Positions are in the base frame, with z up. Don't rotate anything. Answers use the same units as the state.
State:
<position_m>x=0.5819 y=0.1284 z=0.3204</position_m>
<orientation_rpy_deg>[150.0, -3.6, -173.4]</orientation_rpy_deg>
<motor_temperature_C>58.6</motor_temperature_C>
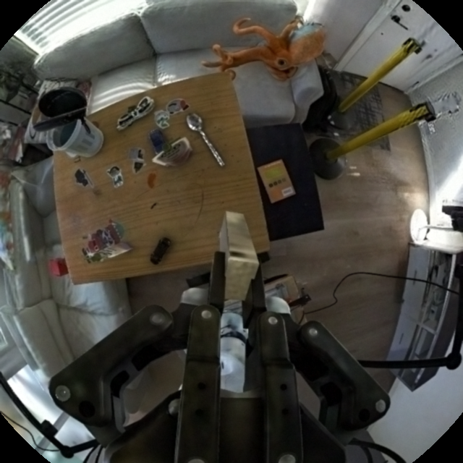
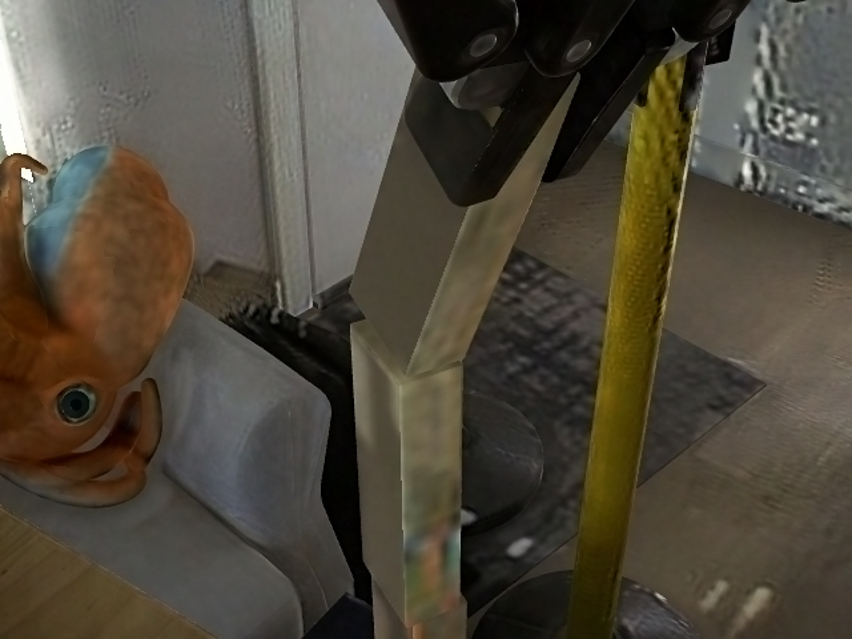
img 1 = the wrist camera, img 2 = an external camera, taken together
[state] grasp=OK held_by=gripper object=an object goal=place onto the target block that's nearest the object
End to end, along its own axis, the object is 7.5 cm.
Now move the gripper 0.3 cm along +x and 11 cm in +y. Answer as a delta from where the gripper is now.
x=0.0030 y=0.1100 z=0.0000
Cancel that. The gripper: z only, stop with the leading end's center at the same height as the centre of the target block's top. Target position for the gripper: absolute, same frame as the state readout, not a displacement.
x=0.5819 y=0.1284 z=0.3158
